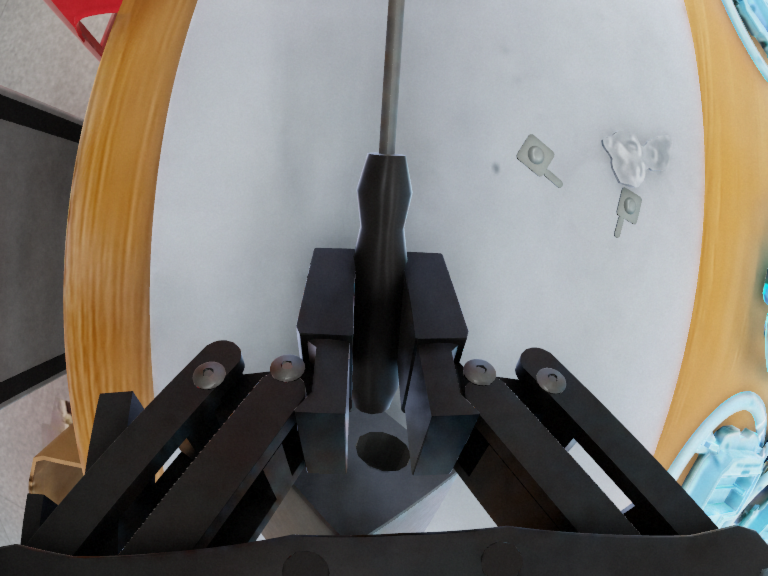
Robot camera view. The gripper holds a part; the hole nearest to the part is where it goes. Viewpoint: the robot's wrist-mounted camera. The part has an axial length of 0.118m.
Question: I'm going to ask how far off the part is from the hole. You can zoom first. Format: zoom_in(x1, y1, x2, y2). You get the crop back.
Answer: zoom_in(220, 210, 530, 520)
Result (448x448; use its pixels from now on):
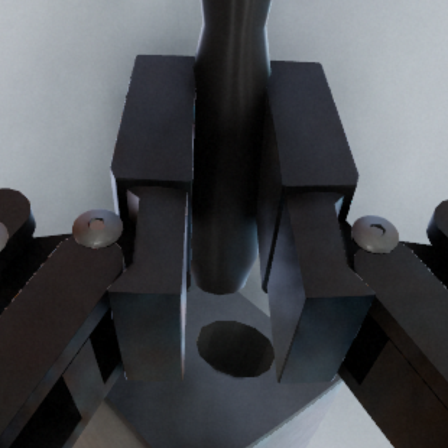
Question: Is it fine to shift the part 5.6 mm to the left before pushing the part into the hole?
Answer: No. That move goes the wrong way. Swing the part's rear end 10.0° to the right and 7.0° further from the camera, pivoting on its leading end. Move the part 5.6 mm to the right. Then guide it straight in.
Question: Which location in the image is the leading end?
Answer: (219, 281)
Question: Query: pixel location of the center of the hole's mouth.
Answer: (236, 347)
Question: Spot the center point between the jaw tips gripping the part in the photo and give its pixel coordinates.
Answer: (226, 112)
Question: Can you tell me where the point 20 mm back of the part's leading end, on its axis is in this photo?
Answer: (226, 163)
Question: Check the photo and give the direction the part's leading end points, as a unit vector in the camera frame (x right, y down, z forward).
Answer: [-0.06, 0.91, 0.42]
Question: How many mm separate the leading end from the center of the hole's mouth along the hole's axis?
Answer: 11.0 mm
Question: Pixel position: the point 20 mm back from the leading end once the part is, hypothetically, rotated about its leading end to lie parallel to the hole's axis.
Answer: (256, 161)
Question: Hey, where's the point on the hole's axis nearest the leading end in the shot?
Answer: (255, 295)
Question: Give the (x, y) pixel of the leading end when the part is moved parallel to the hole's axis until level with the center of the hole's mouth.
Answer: (202, 334)
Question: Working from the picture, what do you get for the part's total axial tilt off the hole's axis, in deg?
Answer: 12.2
